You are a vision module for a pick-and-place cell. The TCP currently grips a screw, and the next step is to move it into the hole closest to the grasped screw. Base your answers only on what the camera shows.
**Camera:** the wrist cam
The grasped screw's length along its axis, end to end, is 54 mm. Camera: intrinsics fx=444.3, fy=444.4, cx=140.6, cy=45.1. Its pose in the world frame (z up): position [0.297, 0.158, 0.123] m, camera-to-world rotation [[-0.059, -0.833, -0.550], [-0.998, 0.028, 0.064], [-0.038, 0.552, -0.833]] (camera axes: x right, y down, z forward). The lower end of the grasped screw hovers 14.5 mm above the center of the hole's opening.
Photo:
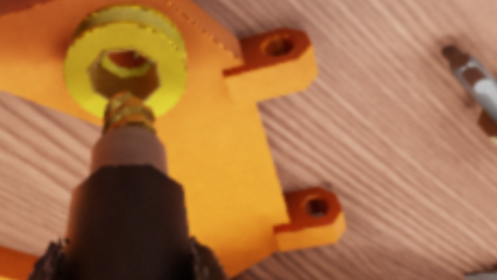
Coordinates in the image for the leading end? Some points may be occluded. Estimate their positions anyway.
(129, 108)
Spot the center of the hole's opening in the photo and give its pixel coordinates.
(124, 78)
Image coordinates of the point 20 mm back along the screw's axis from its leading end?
(128, 171)
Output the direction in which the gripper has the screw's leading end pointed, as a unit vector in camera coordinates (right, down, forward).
[-0.02, -0.52, 0.85]
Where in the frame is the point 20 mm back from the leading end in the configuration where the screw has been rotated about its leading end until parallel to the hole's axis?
(123, 173)
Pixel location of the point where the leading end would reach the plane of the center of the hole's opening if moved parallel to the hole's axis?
(132, 72)
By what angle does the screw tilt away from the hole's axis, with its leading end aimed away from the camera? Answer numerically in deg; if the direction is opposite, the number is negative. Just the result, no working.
2.4
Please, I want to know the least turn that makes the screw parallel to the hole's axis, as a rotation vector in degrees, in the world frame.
[-3, -2, 0]
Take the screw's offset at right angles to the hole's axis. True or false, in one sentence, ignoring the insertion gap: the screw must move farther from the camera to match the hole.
True, it must move farther from the camera.
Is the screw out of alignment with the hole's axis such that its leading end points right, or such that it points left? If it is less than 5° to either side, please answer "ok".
ok
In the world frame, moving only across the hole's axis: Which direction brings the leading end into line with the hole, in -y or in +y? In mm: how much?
2.3 mm +y
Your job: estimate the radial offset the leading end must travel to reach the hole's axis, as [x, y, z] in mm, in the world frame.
[-2.1, 2.3, 0.0]
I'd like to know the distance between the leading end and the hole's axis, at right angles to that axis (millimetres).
3.1
